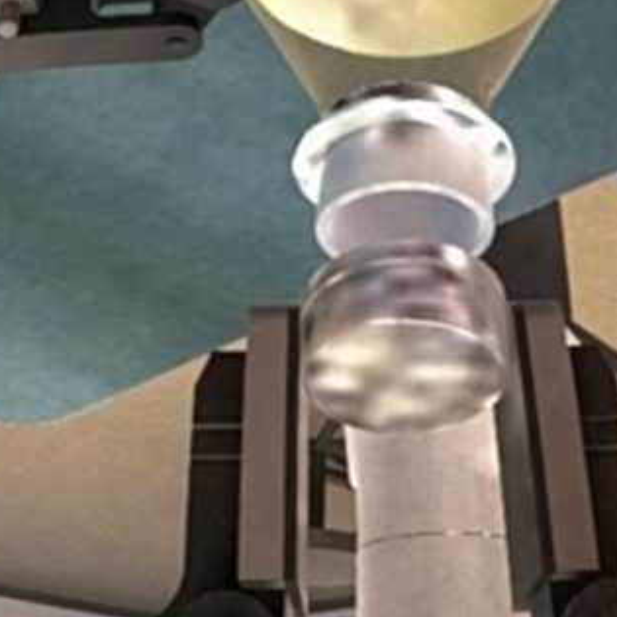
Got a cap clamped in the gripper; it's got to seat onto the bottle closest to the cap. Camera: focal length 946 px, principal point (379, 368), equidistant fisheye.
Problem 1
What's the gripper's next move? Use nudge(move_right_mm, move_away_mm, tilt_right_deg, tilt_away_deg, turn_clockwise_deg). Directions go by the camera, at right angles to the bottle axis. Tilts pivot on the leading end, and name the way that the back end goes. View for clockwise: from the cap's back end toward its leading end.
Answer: nudge(0.5, -2.5, -2, 12, 0)

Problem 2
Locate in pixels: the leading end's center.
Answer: (402, 309)

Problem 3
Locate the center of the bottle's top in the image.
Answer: (404, 235)

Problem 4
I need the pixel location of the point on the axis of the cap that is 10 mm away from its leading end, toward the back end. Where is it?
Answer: (406, 368)

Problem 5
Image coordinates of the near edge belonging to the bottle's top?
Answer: (404, 183)

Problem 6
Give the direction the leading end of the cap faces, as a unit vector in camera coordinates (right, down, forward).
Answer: [-0.03, -0.81, 0.59]

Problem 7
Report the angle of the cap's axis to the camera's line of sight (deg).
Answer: 50°

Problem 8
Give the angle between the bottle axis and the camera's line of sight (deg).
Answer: 58°

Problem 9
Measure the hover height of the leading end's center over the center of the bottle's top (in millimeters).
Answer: 10.3 mm

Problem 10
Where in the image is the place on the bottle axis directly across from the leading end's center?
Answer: (405, 300)

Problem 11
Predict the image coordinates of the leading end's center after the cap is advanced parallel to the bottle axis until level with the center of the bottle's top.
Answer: (401, 244)
